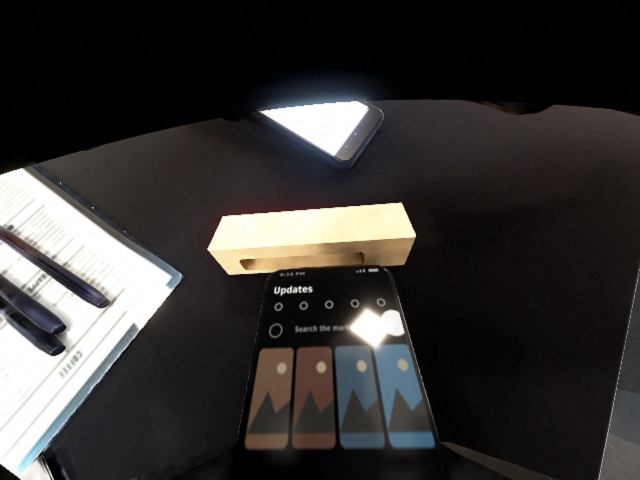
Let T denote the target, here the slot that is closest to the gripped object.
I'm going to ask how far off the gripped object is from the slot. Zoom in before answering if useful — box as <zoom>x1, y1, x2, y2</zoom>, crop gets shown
<zoom>170, 120, 530, 480</zoom>
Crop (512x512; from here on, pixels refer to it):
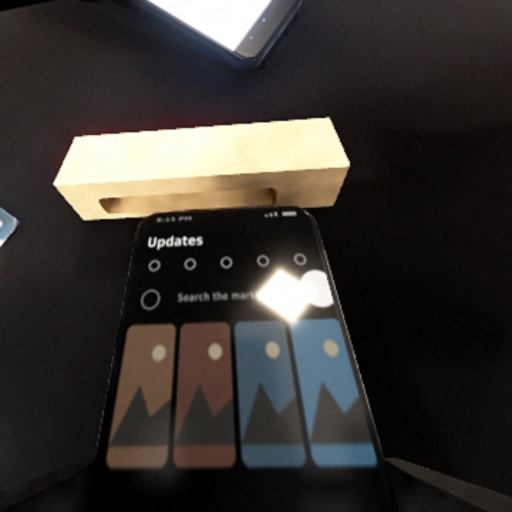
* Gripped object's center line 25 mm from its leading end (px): [226, 267]
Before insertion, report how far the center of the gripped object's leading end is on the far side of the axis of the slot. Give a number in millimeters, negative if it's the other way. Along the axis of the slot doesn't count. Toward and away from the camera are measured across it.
0.9
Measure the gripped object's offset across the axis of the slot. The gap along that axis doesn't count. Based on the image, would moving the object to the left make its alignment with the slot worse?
No
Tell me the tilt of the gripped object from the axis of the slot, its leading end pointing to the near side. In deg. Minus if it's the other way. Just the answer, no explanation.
0
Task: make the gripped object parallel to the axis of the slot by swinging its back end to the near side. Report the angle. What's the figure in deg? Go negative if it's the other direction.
0
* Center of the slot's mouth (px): [187, 201]
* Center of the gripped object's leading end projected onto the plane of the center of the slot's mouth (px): [223, 203]
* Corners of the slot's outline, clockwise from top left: [96, 198], [277, 187], [275, 204], [107, 214]
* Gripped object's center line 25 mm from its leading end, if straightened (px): [226, 267]
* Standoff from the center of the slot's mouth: 4.8 mm
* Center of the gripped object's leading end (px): [224, 212]
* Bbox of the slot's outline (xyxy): [96, 187, 277, 214]
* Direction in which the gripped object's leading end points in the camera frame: [-0.01, -0.76, 0.65]
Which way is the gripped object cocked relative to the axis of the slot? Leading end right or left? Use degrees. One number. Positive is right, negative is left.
0
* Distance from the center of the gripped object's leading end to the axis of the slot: 16.6 mm
